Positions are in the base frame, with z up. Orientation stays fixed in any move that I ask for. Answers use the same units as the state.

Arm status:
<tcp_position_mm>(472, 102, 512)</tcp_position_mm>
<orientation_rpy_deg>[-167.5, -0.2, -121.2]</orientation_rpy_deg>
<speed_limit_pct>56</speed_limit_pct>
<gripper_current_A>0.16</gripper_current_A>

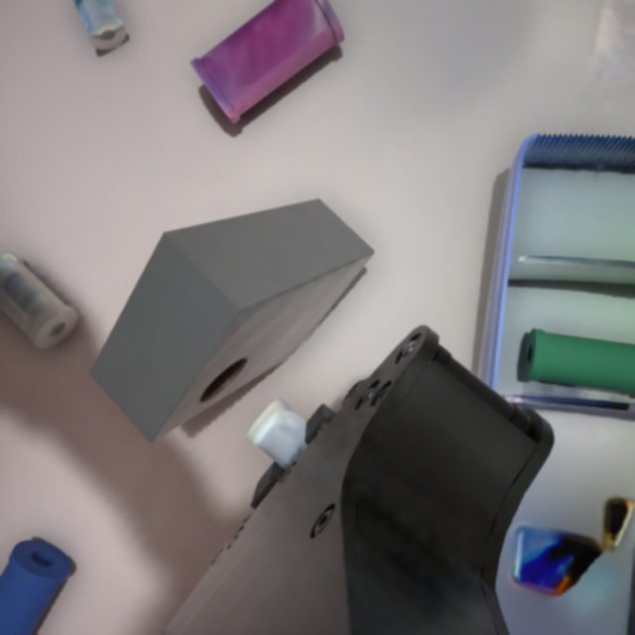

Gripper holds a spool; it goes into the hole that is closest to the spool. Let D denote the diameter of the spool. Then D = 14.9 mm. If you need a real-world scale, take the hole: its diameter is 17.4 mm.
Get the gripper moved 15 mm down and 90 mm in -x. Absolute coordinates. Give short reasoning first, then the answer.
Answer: Now at (472, 102, 512)
Move by (-90, 0, -15)
x: 472 - 90 = 382
y: 102 + 0 = 102
z: 512 - 15 = 497
So: (382, 102, 497)
